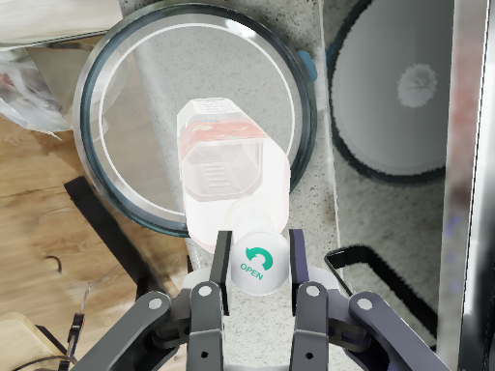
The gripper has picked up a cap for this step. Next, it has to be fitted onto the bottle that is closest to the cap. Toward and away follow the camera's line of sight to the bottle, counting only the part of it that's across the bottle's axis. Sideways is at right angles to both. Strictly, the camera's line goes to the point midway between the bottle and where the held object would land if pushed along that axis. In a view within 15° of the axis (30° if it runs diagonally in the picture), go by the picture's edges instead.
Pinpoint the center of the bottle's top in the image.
(255, 237)
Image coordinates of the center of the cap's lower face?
(262, 258)
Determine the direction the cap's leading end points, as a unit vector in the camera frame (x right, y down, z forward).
[0.07, 0.09, 0.99]
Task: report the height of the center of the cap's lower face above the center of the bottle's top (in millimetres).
17
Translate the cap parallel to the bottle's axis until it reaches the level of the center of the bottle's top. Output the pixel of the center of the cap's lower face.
(256, 242)
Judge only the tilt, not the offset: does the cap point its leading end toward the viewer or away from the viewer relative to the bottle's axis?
away
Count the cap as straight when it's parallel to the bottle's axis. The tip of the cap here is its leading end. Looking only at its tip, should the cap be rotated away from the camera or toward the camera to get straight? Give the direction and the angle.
Toward the camera, 30°
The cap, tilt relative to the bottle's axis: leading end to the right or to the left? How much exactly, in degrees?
4 deg right
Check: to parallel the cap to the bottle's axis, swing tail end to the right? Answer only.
yes
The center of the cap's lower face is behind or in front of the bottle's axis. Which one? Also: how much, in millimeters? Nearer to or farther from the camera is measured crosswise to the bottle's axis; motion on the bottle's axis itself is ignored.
3 mm behind
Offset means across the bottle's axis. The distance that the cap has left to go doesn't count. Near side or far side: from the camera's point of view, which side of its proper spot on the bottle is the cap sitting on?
Far side
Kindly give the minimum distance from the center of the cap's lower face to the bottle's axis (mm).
3
